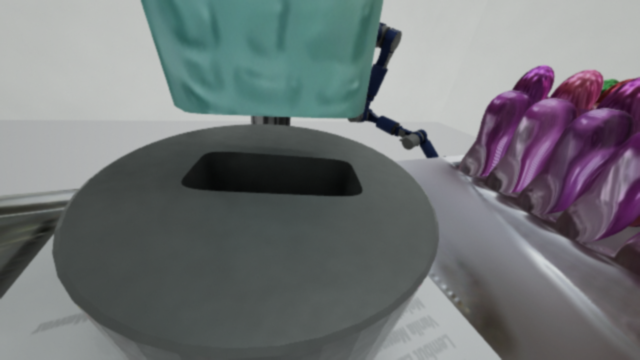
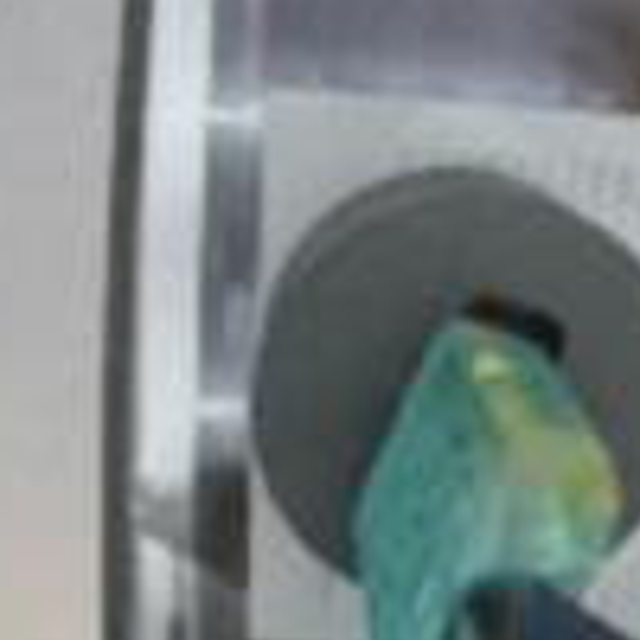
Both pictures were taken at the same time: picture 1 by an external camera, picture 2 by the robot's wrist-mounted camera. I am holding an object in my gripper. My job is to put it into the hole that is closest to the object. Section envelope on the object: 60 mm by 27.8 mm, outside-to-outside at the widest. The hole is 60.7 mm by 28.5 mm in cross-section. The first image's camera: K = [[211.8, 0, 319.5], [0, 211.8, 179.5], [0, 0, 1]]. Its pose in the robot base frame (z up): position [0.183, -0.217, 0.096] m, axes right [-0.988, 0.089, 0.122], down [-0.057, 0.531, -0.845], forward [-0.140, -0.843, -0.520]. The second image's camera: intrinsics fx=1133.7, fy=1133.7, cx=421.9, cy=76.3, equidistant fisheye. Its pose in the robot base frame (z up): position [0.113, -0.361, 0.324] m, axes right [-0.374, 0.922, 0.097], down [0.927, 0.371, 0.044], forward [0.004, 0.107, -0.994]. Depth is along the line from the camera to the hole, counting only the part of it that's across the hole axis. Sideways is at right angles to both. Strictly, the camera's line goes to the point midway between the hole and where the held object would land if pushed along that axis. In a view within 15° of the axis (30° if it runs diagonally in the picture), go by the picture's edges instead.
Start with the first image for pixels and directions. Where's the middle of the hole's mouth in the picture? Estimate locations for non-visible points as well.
(279, 171)
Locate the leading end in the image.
(276, 105)
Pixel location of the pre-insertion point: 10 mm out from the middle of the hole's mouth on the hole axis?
(280, 147)
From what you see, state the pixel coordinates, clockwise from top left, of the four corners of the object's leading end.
(169, 114), (204, 93), (350, 99), (366, 121)
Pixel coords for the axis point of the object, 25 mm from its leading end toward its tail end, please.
(271, 18)
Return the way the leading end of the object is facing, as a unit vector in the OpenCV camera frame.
[-0.06, 0.82, 0.56]
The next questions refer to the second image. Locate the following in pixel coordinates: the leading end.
(448, 441)
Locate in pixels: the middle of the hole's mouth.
(477, 415)
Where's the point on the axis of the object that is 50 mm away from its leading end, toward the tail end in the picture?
(483, 551)
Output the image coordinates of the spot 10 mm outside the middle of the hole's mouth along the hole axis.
(482, 429)
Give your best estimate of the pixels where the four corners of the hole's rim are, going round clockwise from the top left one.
(470, 287), (575, 325), (482, 534), (379, 501)
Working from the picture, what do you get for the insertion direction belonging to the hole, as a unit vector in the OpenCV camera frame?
[-0.10, -0.04, 0.99]
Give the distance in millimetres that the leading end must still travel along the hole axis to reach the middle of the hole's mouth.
21.7 mm
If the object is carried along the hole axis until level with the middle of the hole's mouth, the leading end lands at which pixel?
(438, 411)
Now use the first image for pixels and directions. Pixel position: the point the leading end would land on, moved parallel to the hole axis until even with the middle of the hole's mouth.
(275, 159)
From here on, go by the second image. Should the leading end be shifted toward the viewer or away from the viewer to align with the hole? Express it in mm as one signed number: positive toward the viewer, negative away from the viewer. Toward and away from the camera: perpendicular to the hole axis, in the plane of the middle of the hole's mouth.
-4.8
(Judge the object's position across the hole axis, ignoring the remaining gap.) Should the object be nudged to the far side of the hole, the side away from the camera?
Yes
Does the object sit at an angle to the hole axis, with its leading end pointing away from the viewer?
No
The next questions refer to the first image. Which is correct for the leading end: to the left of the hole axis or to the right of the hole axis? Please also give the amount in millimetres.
Left, 1.6 mm
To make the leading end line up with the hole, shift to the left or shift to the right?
Right
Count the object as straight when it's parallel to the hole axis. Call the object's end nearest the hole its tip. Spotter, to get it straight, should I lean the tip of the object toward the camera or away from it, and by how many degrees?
Toward the camera, 2°
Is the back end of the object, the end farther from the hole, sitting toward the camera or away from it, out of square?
Toward the camera
